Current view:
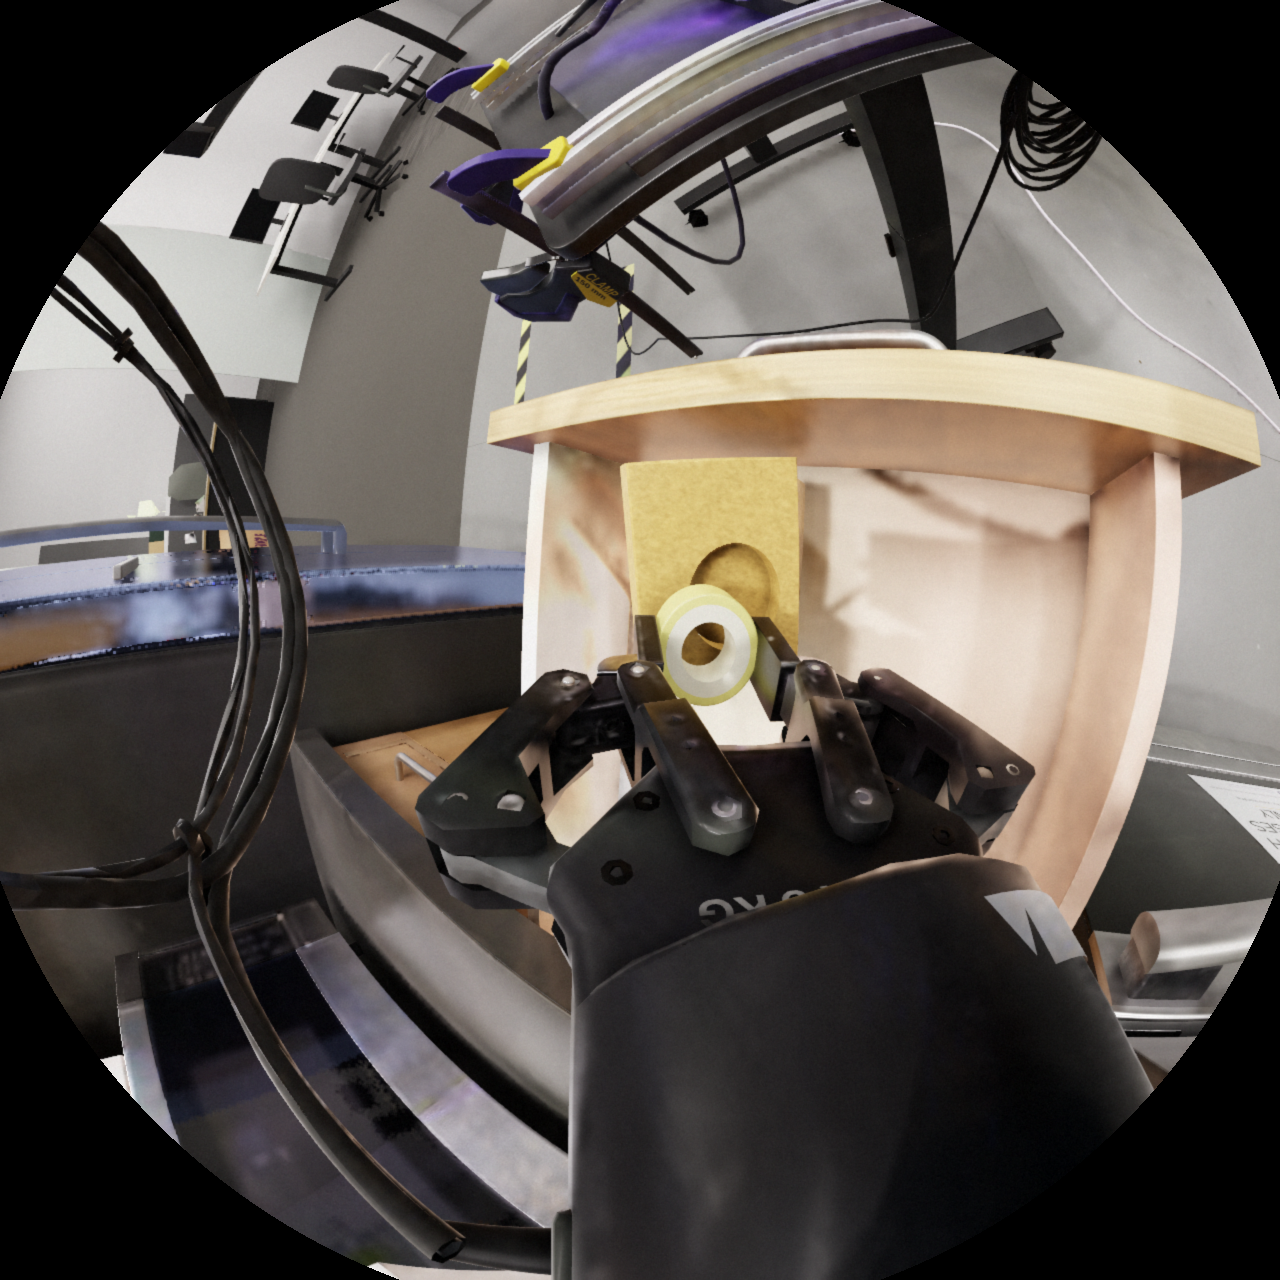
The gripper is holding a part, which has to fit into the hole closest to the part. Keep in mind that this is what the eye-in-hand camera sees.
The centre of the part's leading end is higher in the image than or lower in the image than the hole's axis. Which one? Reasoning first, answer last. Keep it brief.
Leading end at x=699, y=638, hole at x=735, y=598
Gap along the axis ≈ 11.0 mm
Pushed straight in, it lands at x=692, y=629
Its miss has a component of 29.7 px toward the bottom of the picture
Scale that way ≈ 2.47 px/mm
Offset = 29.7 / 2.47 = 12.0 mm
=> lower
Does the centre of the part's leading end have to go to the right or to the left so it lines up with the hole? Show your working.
Leading end at x=699, y=638, hole at x=735, y=598
Gap along the axis ≈ 11.0 mm
Pushed straight in, it lands at x=692, y=629
Its miss has a component of 41.1 px to the left
Scale that way ≈ 2.44 px/mm
Offset = 41.1 / 2.44 = 16.8 mm
=> right
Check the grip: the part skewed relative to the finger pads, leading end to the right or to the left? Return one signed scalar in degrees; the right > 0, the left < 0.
-1
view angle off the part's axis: 22°
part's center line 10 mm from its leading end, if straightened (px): x=706, y=647
